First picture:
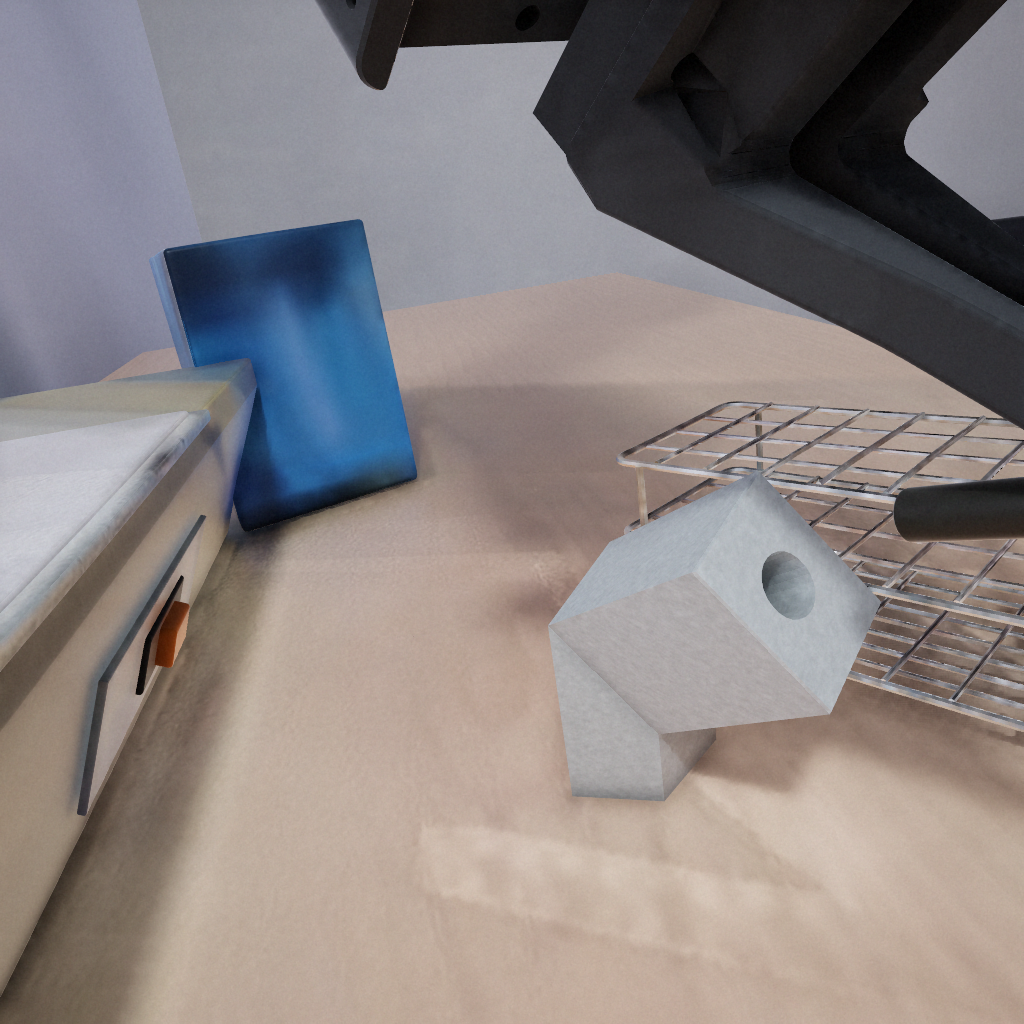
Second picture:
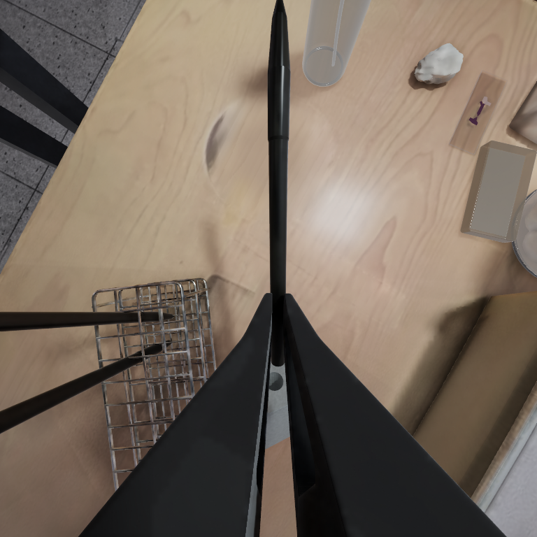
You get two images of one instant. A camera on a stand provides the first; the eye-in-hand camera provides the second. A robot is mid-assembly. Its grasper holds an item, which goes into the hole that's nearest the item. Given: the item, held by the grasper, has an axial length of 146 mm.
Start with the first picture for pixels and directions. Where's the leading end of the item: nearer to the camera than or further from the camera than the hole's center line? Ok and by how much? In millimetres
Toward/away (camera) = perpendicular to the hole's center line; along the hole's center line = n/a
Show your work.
The first picture: leading end at (906, 515), hole at (788, 585)
The second picture: leading end at (277, 362), hole at (274, 381)
Let g be the gap along the axis, d the offset away from the first picture's camera, and s the offset downward in the first picture
s ≈ -4.5 mm
In the first picture it looks 18.1 mm out along the axis: 0.73 g + 0.68 d + 0.01 s = 18.1
In the second picture it looks 1.9 mm across the axis (right is positive): -0.99 d + 0.14 s = 1.9
Solving: g = 27.2 mm, d = -2.6 mm
=> 2.6 mm nearer
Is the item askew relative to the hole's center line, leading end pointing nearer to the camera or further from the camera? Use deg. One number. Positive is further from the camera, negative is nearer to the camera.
-2
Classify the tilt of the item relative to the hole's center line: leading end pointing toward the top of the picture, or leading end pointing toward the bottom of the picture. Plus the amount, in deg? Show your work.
Leading end at (906, 515)
10 mm back along its center line: (979, 510)
If it were straight, that would be at (972, 493)
The difference has a component of 18.3 px toward the bottom of the picture
At about 7.82 px/mm, that's 18.3 / 7.82 = 2.3 mm
Its back end leans asin(2.3 / 10) = 13° that way, so its leading end points toward the top of the picture
=> 13° up
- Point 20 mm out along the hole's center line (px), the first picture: (887, 555)
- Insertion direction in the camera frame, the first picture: [-0.45, 0.30, 0.84]
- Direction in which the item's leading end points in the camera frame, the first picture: [-0.54, 0.08, 0.84]
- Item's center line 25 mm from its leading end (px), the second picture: (278, 321)
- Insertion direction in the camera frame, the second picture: [0.01, 0.86, 0.51]
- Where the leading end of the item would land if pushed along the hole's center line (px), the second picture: (277, 389)
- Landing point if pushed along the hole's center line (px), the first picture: (769, 562)
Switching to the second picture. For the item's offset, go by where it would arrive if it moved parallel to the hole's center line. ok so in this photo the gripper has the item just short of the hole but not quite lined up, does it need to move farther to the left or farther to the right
farther to the left
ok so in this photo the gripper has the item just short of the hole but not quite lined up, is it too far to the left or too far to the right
too far to the right
